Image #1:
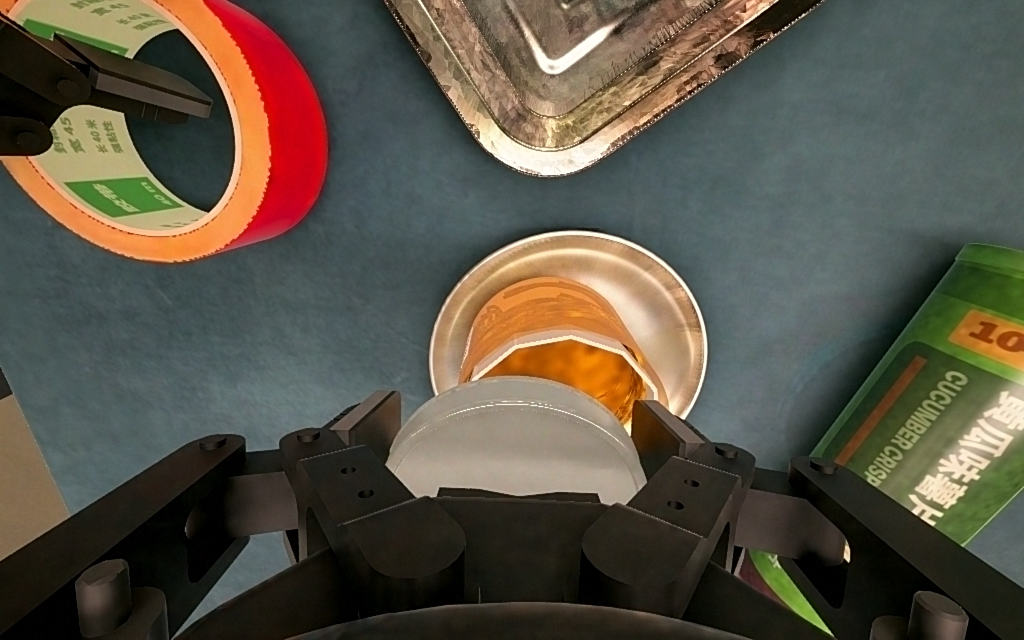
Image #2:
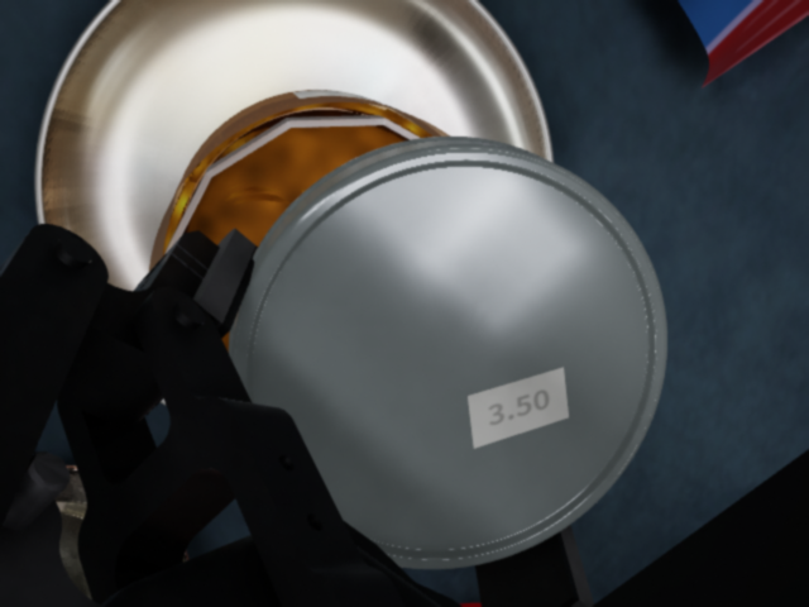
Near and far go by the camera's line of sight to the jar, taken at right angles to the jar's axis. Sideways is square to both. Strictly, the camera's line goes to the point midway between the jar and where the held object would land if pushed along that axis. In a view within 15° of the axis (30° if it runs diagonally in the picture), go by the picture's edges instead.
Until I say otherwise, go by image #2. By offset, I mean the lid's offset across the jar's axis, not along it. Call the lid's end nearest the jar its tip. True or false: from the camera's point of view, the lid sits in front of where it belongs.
False

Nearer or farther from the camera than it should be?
farther

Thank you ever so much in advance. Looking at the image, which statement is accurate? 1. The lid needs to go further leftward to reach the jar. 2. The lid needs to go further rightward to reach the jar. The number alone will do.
1

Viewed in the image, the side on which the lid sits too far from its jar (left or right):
Right
